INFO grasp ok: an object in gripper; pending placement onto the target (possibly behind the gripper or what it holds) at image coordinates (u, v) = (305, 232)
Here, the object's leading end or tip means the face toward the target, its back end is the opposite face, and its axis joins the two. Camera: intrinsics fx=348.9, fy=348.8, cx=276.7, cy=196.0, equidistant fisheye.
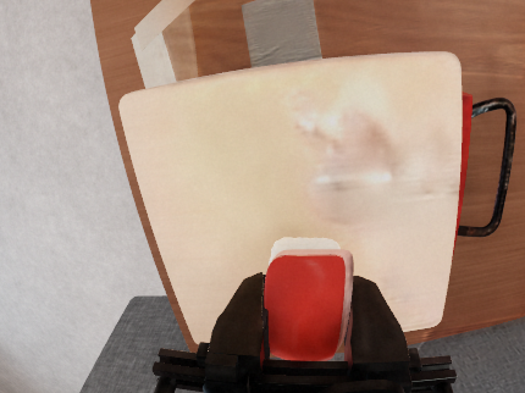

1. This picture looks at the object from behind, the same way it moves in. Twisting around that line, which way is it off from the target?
Clockwise.
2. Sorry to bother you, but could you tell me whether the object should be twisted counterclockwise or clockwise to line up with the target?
Counterclockwise
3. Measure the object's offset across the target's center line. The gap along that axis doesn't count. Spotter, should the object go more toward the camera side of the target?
Yes
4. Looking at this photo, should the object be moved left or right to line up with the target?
It should be moved right.
